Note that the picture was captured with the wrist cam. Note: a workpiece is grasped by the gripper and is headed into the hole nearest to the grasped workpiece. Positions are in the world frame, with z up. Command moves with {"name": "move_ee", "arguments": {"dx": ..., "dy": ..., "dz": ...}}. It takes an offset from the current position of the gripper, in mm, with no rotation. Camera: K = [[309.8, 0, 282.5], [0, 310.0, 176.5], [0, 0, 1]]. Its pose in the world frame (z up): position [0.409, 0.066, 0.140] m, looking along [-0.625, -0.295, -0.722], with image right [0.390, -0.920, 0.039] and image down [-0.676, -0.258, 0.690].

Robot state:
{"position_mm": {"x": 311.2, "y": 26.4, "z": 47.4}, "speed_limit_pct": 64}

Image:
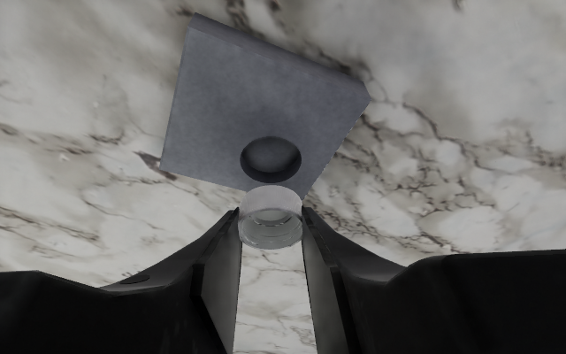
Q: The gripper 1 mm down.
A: {"name": "move_ee", "arguments": {"dx": 0.0, "dy": 0.0, "dz": -1.0}}
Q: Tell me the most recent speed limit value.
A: 64%
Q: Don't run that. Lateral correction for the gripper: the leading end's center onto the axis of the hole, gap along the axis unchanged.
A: {"name": "move_ee", "arguments": {"dx": 6.4, "dy": 2.3, "dz": 0.0}}
